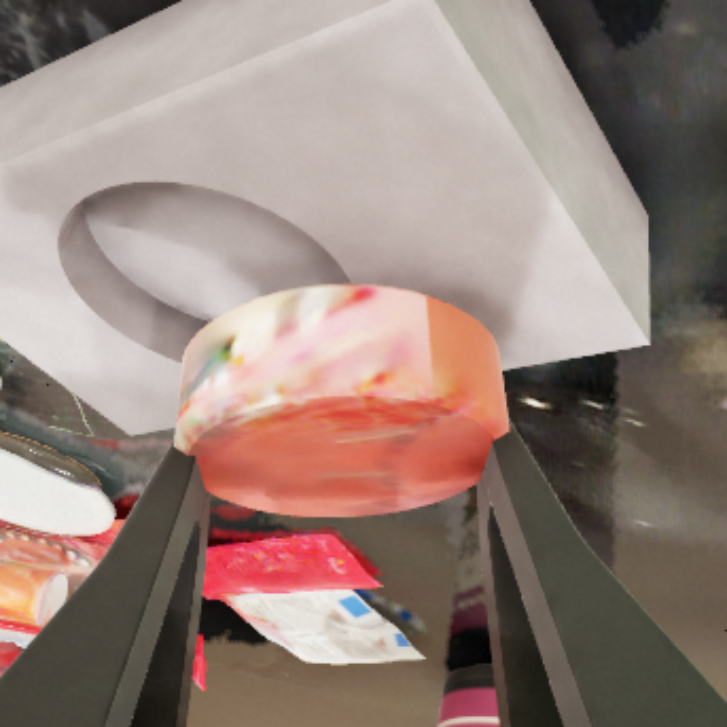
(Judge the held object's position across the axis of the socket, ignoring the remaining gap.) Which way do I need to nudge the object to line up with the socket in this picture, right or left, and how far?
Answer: Left, 25.5 mm

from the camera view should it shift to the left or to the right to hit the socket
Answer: to the left

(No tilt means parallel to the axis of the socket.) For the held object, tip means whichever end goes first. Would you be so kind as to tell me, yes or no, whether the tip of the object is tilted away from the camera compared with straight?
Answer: No

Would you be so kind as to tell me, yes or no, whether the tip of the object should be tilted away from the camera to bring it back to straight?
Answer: Yes

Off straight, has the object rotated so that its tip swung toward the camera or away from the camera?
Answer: Toward the camera

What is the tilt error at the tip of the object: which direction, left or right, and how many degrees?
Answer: Left, 14°

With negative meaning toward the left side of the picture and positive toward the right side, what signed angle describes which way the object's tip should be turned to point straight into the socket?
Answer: +14°

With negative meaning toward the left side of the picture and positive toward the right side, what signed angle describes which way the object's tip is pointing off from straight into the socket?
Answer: -14°
